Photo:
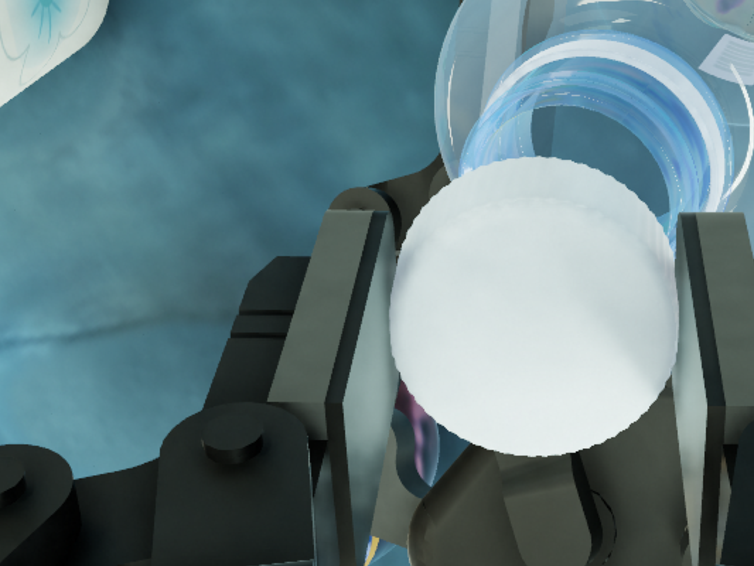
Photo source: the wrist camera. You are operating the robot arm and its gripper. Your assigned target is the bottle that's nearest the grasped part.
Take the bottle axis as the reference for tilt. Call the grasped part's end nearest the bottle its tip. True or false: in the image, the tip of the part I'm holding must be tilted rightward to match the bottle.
True
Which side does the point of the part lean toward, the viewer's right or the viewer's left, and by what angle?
The viewer's left, 15°
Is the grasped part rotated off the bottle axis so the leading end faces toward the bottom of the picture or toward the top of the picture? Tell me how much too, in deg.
Up, 1°
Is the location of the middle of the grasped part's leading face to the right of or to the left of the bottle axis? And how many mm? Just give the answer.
Left, 0.4 mm
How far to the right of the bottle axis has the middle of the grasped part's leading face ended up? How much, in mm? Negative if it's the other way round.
-0.4
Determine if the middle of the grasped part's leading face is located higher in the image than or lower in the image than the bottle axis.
Lower
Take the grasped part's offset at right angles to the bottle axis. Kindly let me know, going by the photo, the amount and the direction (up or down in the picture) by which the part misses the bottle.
Down, 5.6 mm
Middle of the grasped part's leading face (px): (536, 286)
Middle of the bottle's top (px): (568, 203)
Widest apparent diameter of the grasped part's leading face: 281 px
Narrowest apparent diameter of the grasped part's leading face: 250 px
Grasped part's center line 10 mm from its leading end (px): (533, 327)
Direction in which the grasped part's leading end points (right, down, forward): [0.04, -0.41, 0.91]
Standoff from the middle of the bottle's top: 11.5 mm
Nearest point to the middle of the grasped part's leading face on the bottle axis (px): (540, 241)
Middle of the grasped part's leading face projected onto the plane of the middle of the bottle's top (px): (564, 246)
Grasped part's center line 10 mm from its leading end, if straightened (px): (509, 323)
